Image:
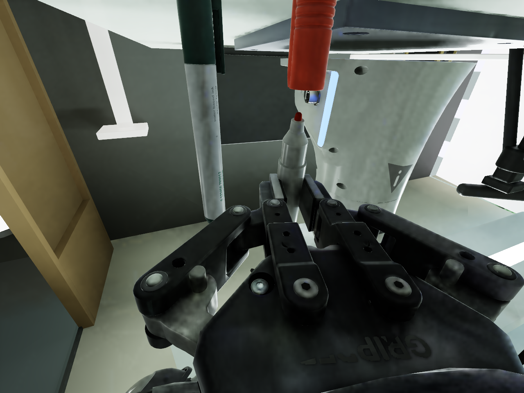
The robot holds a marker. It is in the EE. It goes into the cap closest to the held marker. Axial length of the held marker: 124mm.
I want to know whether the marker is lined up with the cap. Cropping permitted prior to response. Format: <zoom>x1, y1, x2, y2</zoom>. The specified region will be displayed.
<zoom>250, 60, 360, 170</zoom>
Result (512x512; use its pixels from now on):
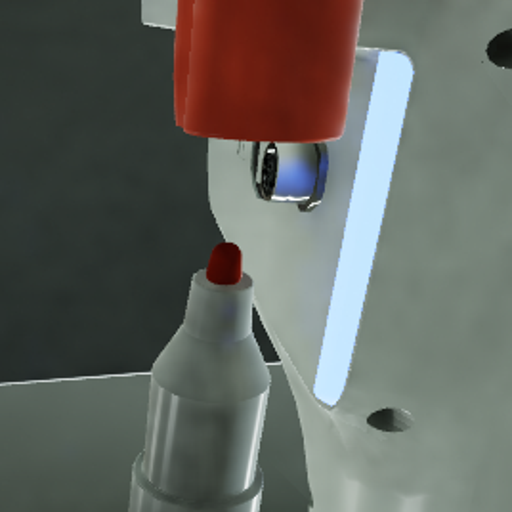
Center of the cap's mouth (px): [261, 132]
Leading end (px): [227, 243]
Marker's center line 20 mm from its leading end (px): [207, 402]
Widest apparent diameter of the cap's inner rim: 140 px
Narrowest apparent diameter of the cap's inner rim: 14 px
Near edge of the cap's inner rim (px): [261, 140]
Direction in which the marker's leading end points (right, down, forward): [0.02, -0.75, -0.66]
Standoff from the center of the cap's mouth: 11.6 mm
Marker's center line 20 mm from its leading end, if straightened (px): [212, 415]
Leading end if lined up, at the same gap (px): [250, 247]
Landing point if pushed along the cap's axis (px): [237, 130]

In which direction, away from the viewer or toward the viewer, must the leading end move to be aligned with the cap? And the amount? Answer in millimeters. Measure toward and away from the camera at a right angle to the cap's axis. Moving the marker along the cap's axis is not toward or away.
Toward, 1.5 mm

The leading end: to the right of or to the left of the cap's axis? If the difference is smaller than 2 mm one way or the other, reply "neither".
Left

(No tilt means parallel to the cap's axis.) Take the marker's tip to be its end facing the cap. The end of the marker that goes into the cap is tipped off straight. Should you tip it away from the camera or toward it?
away
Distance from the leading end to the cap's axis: 2.9 mm
